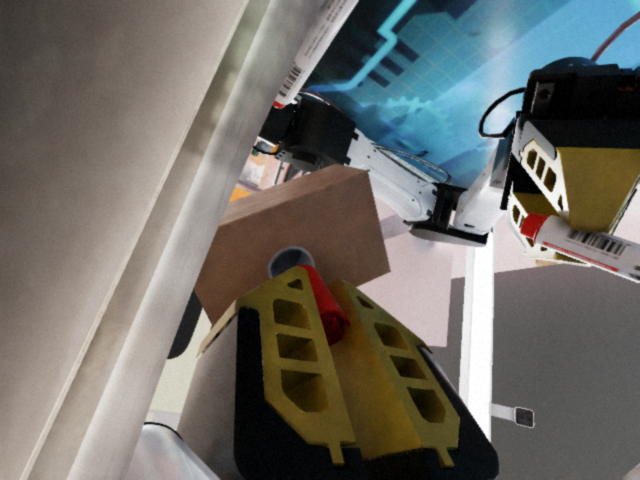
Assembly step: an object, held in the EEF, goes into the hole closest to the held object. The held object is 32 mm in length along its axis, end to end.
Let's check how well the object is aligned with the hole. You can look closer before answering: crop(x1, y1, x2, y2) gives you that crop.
crop(200, 200, 340, 340)
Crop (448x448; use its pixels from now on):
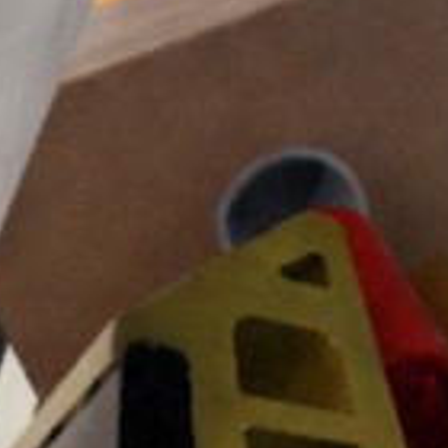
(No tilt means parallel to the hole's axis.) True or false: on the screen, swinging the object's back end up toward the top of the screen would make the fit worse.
False
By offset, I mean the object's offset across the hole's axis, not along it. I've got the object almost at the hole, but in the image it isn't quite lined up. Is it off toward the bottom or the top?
bottom
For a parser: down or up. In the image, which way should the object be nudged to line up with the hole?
up
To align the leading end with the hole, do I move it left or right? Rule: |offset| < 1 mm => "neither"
left
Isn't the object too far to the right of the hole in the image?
Yes
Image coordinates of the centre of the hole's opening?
[294, 219]
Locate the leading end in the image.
[323, 259]
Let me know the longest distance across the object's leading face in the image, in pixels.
122 px
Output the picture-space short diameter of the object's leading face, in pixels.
101 px
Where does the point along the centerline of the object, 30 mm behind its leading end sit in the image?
[395, 403]
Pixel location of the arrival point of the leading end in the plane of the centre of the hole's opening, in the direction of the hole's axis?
[304, 230]
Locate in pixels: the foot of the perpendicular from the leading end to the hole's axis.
[312, 248]
